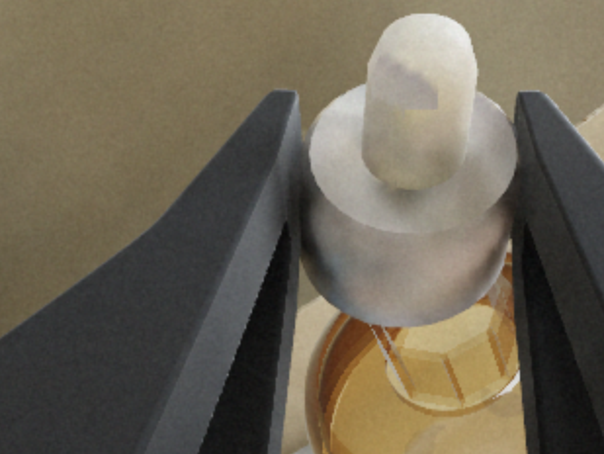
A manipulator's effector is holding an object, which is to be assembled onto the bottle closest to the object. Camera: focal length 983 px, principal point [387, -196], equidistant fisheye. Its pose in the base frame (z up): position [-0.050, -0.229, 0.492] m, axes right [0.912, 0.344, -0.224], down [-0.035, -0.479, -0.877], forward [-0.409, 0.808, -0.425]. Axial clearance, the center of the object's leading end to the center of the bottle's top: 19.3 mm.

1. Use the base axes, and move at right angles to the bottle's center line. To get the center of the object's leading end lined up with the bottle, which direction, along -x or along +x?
-x

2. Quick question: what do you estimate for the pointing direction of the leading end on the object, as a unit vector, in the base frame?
[-0.23, 0.01, -0.97]

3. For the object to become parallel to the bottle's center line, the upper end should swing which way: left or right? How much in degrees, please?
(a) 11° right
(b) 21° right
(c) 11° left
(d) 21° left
c

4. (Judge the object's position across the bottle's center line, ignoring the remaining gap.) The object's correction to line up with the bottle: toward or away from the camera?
Away

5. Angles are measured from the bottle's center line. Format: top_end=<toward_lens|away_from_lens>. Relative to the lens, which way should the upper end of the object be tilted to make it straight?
top_end=away_from_lens

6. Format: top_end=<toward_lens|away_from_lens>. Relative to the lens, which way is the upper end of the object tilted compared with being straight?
top_end=toward_lens

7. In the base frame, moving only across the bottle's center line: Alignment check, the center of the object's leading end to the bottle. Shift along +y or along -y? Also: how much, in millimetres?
4.0 mm +y

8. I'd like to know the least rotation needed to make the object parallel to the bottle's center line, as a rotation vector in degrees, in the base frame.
[-1, -13, 0]
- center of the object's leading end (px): [403, 238]
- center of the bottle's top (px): [438, 300]
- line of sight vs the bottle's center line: 36°
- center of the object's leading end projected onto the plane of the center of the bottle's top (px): [434, 325]
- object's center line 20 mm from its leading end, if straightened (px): [362, 122]
